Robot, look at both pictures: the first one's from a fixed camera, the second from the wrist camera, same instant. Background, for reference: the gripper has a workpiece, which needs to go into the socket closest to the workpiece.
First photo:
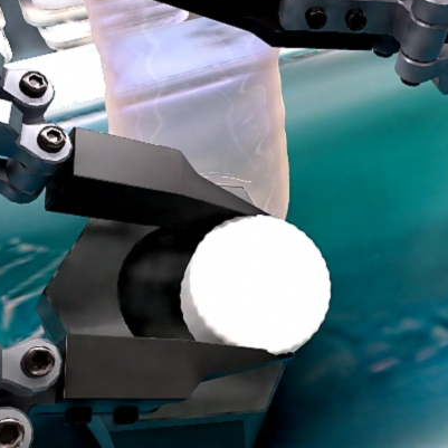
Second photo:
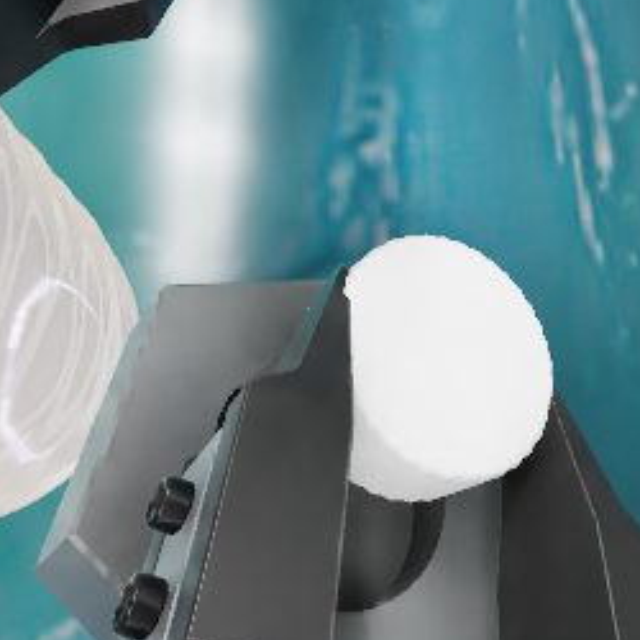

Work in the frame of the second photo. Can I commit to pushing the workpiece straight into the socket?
Not yet. Tilt the workpiece's rear end 4° toward the top of the picture and 7° further from the camera, pivoting on its leading end. Move the workpiece 5.3 mm toward the bottom of the picture and 13.1 mm nearer to the camera. Then guide it straight in.
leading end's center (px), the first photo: [248, 298]
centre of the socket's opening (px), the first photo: [189, 291]
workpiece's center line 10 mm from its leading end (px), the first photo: [257, 286]
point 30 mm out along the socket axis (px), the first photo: [228, 255]
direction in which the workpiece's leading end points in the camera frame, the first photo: [-0.29, 0.44, 0.85]
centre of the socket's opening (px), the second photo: [338, 470]
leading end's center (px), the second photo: [402, 379]
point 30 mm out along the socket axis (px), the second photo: [457, 387]
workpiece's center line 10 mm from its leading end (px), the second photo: [437, 359]
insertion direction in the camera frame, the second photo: [-0.58, 0.52, 0.62]
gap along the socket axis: 8.4 mm
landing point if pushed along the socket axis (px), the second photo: [374, 401]
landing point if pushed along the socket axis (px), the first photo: [237, 306]
